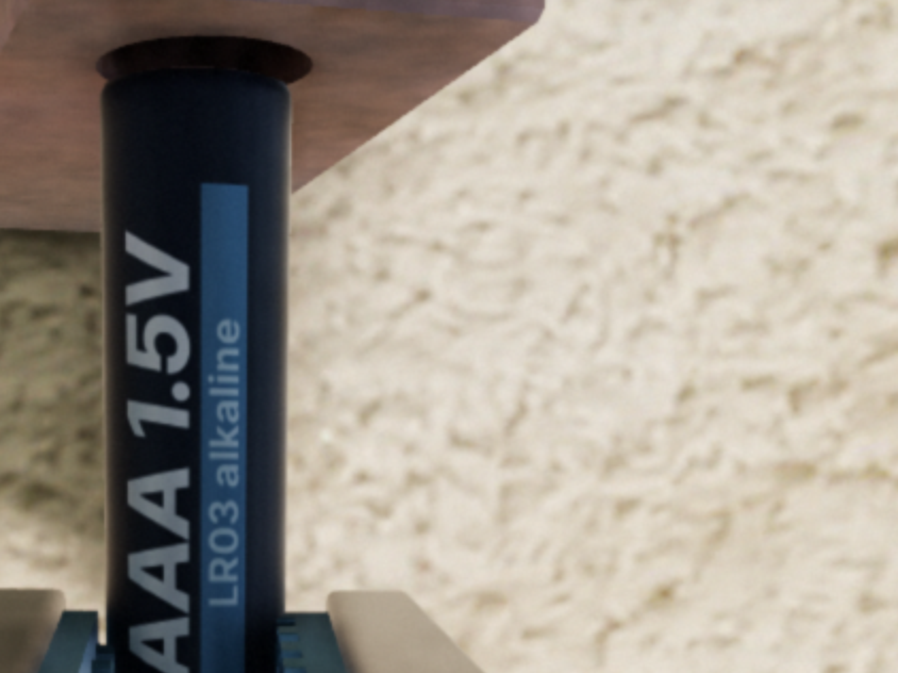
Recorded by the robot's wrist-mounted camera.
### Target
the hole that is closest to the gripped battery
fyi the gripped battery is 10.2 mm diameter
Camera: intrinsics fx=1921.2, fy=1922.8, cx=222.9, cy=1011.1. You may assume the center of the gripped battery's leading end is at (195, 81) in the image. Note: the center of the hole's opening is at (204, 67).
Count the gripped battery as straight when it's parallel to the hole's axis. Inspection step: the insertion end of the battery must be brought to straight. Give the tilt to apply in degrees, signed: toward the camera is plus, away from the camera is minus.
-3°

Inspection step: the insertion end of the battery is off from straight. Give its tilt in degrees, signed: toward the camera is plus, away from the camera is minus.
3°

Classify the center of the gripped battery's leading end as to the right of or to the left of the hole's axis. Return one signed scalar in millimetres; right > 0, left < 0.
-0.5

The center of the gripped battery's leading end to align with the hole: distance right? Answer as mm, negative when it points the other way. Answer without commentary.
+0.5

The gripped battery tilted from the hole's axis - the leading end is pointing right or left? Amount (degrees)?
Right, 1 degree

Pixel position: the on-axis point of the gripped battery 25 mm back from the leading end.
(195, 563)

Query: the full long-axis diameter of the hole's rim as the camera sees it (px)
216 px

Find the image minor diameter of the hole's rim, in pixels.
60 px

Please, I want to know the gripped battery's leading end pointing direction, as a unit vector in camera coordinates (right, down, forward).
[0.00, -0.97, -0.26]

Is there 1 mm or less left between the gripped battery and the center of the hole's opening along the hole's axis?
Yes

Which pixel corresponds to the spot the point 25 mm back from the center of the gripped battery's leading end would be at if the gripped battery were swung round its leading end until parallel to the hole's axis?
(201, 563)

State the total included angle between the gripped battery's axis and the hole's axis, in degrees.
3 degrees
